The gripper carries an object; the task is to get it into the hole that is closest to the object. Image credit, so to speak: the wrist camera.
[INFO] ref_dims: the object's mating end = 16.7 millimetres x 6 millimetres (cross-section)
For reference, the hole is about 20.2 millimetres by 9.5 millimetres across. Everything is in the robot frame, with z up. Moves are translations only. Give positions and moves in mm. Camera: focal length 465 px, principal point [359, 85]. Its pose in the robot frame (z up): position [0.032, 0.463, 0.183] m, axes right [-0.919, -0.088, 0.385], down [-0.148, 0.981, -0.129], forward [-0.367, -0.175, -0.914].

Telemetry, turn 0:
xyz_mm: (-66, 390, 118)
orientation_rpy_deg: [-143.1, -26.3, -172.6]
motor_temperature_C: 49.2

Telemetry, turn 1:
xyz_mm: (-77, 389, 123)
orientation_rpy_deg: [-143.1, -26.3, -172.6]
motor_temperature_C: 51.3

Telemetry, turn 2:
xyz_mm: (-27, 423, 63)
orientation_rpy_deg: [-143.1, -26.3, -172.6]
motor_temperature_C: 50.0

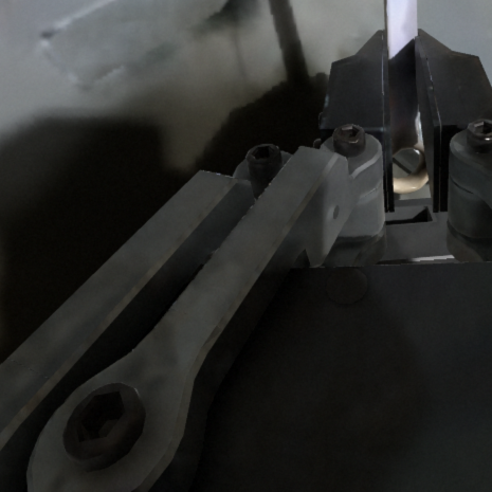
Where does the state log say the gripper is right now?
(-27, 423, 63)
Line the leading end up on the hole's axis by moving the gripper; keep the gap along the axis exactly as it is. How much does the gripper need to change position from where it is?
(2, 0, -1)
